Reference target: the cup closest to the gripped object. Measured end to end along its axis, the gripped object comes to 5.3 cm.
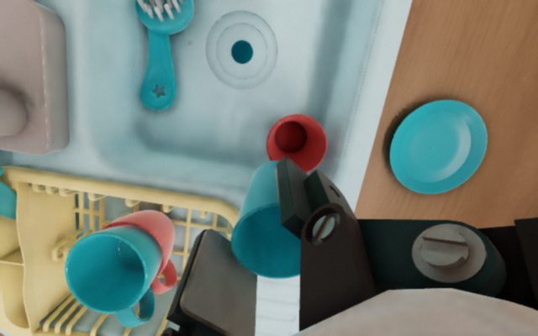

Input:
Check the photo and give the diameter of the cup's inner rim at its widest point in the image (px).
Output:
58

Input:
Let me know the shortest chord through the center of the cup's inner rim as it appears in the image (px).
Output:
56

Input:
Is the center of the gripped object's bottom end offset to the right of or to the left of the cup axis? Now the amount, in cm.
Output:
1.43 cm left

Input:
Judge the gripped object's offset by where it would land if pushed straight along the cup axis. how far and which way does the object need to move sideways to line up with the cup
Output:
14.3 mm right

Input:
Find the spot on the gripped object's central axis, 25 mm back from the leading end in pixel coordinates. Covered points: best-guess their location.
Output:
[277, 205]

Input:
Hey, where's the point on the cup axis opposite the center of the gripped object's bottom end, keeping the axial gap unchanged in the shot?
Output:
[300, 149]

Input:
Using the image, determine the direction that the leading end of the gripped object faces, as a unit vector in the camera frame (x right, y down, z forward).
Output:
[0.00, -0.43, 0.90]

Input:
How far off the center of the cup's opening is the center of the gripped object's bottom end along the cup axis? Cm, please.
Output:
Hard to tell when looking along the axis: about 0.70 to 2.40 cm. A look from the side would help.

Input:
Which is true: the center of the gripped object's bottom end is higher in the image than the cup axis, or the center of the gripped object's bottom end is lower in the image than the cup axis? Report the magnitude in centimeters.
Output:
2.08 cm lower

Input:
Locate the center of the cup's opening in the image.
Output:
[296, 145]

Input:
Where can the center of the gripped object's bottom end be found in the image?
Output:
[276, 182]

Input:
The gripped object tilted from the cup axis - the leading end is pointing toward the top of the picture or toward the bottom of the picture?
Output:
Up

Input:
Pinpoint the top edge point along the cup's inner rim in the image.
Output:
[297, 116]

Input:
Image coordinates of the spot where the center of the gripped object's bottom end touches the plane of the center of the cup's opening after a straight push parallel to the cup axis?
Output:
[275, 174]
